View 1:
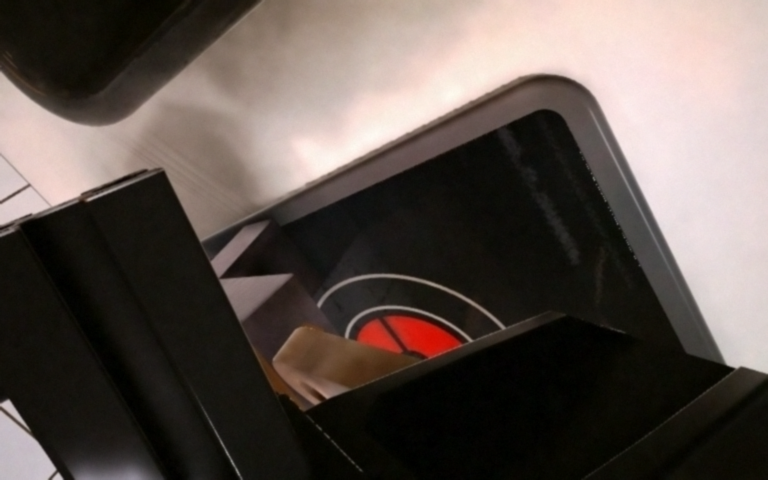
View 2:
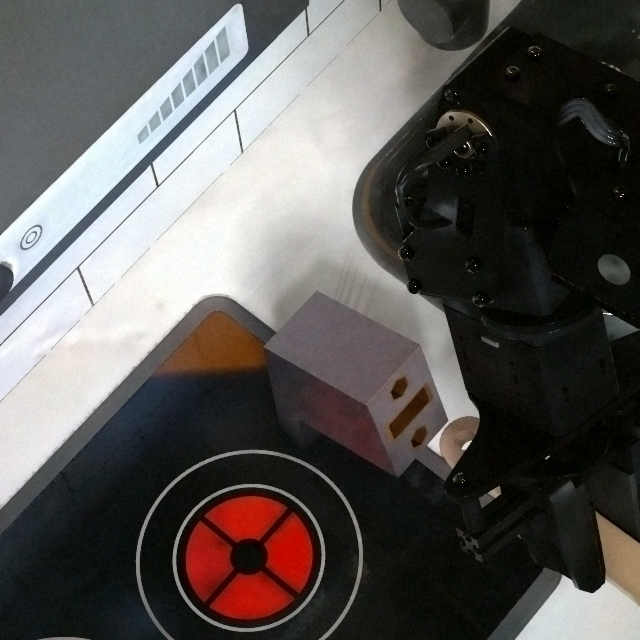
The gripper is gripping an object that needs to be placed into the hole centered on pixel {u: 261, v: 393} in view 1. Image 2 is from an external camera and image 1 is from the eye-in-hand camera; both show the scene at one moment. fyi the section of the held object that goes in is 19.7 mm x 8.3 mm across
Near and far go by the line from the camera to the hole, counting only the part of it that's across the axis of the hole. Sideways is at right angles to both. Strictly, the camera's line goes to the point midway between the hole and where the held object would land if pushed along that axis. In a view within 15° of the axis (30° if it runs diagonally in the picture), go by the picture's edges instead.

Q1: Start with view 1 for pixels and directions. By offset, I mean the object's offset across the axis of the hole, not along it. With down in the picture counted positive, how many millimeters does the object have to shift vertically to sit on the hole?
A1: 7.5 mm

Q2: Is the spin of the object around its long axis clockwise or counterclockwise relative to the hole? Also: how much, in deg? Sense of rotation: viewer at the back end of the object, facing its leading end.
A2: Counterclockwise, 8°

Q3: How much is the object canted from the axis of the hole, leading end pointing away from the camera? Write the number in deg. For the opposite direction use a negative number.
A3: -6

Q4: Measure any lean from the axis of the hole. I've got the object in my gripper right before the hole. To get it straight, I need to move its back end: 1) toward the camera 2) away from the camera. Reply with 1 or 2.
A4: 1

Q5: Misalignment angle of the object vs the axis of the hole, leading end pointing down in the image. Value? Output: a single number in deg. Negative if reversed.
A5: -3
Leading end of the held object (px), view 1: [298, 365]
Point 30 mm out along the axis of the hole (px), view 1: [329, 417]
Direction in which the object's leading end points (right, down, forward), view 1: [-0.65, -0.01, 0.76]
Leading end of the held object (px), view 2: [449, 431]
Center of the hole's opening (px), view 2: [409, 413]
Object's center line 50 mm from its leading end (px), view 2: [548, 505]
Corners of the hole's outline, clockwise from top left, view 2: [424, 386], [429, 400], [394, 440], [388, 426]
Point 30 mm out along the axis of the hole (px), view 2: [472, 448]
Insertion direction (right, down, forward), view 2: [-0.71, -0.38, 0.59]
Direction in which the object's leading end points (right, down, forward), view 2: [-0.63, -0.47, 0.62]
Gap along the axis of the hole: 14.1 mm
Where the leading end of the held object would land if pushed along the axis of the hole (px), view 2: [420, 414]
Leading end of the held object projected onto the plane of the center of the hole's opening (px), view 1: [269, 359]
